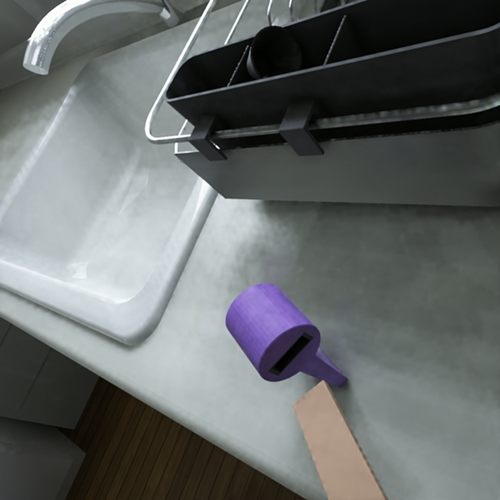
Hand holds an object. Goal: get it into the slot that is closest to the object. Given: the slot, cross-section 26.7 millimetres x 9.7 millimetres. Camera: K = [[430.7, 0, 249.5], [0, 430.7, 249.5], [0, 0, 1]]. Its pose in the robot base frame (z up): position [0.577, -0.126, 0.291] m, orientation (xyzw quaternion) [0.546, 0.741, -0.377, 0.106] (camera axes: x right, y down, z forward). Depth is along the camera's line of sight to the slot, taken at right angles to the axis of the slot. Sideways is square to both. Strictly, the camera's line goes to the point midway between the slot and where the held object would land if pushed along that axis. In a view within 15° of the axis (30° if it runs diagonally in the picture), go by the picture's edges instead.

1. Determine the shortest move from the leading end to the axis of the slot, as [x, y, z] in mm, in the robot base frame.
[-4.4, 2.1, -5.2]
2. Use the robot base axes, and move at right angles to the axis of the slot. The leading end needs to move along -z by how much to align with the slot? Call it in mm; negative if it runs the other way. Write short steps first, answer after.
Move right ≈ 5.9 mm, along [-0.87, 0.43, -0.23]
Move farther from the camera ≈ 4.0 mm, along [0.20, -0.10, -0.97]
z: 5.9 × -0.23 + 4.0 × -0.97 = -5.2 mm
=> +5.2
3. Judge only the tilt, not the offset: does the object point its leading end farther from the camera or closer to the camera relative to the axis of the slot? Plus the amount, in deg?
21 degrees farther
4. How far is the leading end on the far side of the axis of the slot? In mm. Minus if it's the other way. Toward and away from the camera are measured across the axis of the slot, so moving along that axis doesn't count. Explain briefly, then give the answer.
Leading end at (310, 394), slot at (291, 354)
Gap along the axis ≈ 29.2 mm
Pushed straight in, it lands at (281, 357)
Its miss has a component of 3.7 px closer to the camera
Scale that way ≈ 0.93 px/mm
Offset = 3.7 / 0.93 = 4.0 mm
=> -4.0
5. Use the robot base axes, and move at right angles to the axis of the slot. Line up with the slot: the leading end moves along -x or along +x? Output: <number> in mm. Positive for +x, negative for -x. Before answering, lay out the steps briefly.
Move right ≈ 5.9 mm, along [-0.87, 0.43, -0.23]
Move farther from the camera ≈ 4.0 mm, along [0.20, -0.10, -0.97]
x: 5.9 × -0.87 + 4.0 × 0.2 = -4.3 mm
=> -4.3
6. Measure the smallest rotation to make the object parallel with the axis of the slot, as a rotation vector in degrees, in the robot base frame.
[-20, 10, 5]
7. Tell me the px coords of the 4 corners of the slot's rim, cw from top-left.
(302, 335), (310, 340), (280, 372), (271, 368)
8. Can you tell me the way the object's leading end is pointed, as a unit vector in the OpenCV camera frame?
[-0.17, -0.36, 0.92]
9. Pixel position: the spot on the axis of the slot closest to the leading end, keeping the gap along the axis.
(320, 390)
